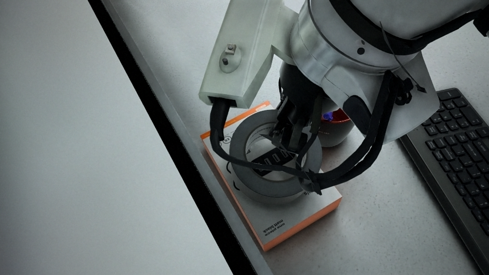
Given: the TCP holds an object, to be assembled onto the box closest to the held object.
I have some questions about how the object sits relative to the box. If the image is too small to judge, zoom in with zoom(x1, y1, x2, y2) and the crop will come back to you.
zoom(130, 15, 390, 275)
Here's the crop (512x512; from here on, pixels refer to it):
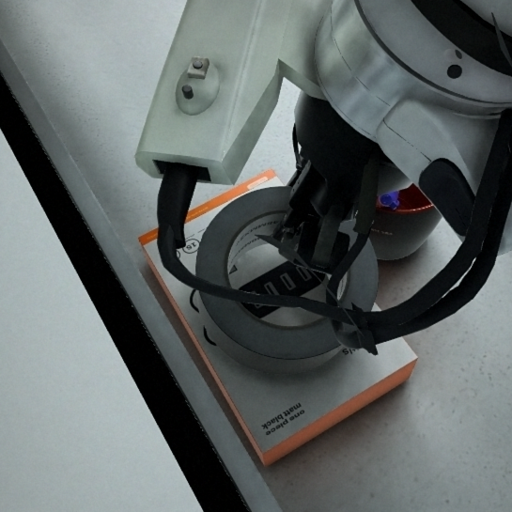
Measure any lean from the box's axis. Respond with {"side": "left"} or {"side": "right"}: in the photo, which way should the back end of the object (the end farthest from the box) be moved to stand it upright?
{"side": "left"}
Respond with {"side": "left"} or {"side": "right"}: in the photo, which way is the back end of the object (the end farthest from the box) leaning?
{"side": "right"}
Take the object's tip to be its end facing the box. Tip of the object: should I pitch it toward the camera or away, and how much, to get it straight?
Toward, 8°
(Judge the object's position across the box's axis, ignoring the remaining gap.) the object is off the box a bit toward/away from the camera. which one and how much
toward, 7.2 mm
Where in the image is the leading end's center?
[278, 292]
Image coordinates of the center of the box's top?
[267, 292]
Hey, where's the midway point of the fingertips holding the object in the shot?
[291, 218]
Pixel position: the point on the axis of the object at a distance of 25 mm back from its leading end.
[282, 280]
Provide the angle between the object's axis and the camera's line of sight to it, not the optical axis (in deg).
19°
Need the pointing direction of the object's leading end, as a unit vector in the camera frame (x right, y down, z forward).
[-0.03, 0.39, 0.92]
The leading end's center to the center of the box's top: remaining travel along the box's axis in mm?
14.7 mm
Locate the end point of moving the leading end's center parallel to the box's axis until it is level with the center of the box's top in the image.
[278, 301]
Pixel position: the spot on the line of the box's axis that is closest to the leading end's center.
[266, 284]
